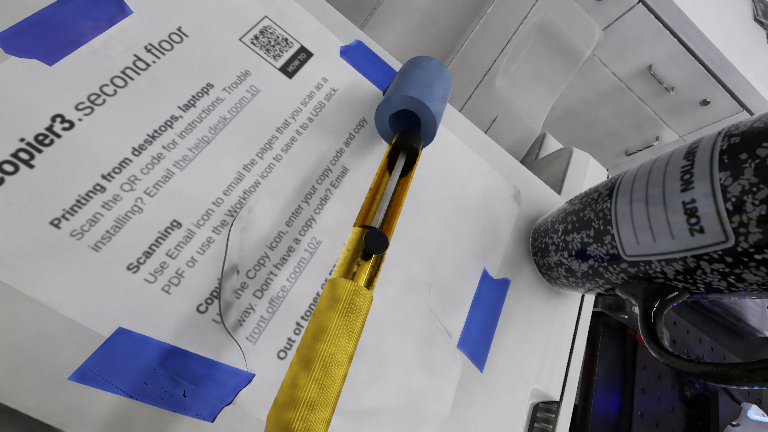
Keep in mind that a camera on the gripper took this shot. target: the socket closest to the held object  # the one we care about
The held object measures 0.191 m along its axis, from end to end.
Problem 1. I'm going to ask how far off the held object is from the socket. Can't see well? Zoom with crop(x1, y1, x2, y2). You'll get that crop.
crop(350, 100, 490, 240)
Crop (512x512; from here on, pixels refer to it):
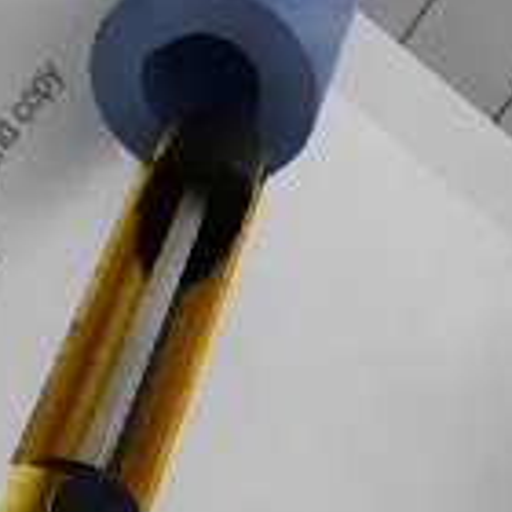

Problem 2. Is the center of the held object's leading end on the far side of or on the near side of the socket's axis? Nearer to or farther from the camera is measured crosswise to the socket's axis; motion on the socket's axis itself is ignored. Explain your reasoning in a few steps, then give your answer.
Leading end at [216, 144], socket at [201, 90]
Gap along the axis ≈ 4.9 mm
Pushed straight in, it lands at [223, 127]
Its miss has a component of 23.9 px to the far side
Scale that way ≈ 5.55 px/mm
Offset = 23.9 / 5.55 = 4.3 mm
Answer: Far side

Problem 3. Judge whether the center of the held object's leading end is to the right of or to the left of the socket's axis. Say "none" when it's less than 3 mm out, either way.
Right
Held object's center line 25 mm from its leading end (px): [170, 259]
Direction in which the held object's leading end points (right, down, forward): [0.29, -0.76, 0.58]
